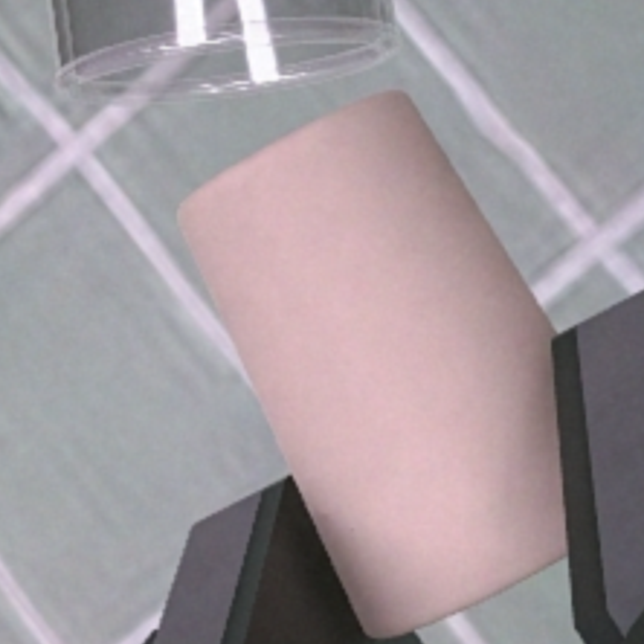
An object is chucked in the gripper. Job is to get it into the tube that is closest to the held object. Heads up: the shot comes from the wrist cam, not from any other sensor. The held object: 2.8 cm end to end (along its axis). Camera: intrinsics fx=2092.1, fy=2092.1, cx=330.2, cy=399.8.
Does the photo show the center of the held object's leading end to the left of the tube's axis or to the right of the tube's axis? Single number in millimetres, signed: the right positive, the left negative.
2.7
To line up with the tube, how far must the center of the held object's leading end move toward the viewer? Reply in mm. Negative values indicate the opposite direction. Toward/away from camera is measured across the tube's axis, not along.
4.3
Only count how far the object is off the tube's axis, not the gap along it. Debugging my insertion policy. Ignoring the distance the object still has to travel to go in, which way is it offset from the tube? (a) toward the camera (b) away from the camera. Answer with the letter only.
b
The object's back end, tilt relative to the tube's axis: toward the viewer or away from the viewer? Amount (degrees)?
Toward, 0.7°
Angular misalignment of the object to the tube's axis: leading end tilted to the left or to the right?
Left
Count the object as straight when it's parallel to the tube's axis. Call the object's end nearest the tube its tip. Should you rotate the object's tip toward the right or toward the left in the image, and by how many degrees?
Toward the right, 20.5°
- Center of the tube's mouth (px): x=230, y=74
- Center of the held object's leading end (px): x=287, y=148
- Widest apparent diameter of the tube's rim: 302 px
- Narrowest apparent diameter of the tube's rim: 44 px
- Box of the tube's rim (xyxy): [80, 44, 380, 102]
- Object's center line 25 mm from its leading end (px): x=488, y=523
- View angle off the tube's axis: 81.9°
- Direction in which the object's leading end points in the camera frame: [-0.47, -0.88, -0.01]
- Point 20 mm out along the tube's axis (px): x=278, y=424
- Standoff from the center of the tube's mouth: 4.1 mm
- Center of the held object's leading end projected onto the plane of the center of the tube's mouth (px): x=278, y=79
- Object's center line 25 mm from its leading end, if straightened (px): x=344, y=570
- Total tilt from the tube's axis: 20.5°
